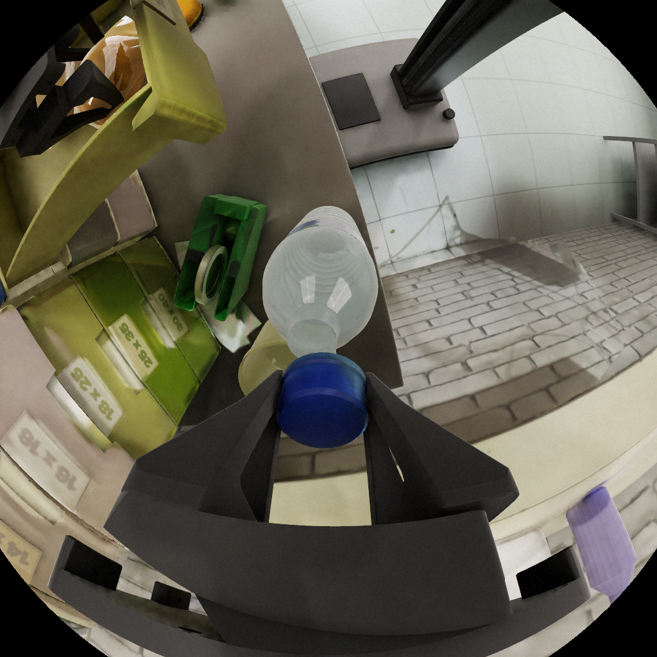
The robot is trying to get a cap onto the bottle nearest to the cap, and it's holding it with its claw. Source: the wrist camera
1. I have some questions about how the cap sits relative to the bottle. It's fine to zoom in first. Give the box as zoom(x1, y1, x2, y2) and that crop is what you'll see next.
zoom(280, 260, 440, 420)
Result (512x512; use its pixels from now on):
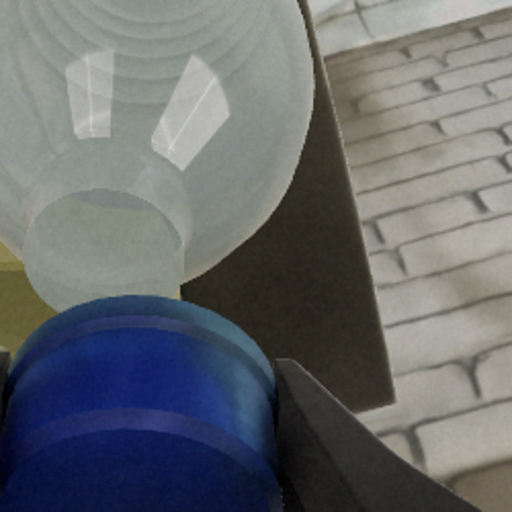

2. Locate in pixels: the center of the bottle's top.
(103, 261)

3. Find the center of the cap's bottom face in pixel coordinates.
(141, 406)

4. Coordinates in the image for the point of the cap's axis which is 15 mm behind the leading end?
(136, 492)

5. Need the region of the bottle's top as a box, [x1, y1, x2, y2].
[22, 189, 185, 325]

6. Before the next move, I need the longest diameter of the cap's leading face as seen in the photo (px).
272 px

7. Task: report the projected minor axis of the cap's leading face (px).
201 px

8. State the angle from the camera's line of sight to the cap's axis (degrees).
42.4 degrees

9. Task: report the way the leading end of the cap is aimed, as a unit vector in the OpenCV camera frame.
[0.02, -0.50, 0.87]

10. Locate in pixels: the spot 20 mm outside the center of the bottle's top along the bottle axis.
(92, 338)

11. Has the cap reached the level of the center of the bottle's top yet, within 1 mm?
No

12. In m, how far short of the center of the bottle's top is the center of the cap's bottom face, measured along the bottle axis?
0.0325 m

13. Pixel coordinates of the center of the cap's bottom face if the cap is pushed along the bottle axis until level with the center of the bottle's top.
(149, 268)

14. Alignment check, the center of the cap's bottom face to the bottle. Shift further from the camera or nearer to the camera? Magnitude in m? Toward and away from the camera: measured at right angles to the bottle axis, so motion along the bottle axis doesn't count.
Nearer, 0.0004 m

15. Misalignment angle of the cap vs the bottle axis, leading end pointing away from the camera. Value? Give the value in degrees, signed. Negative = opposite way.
0.3
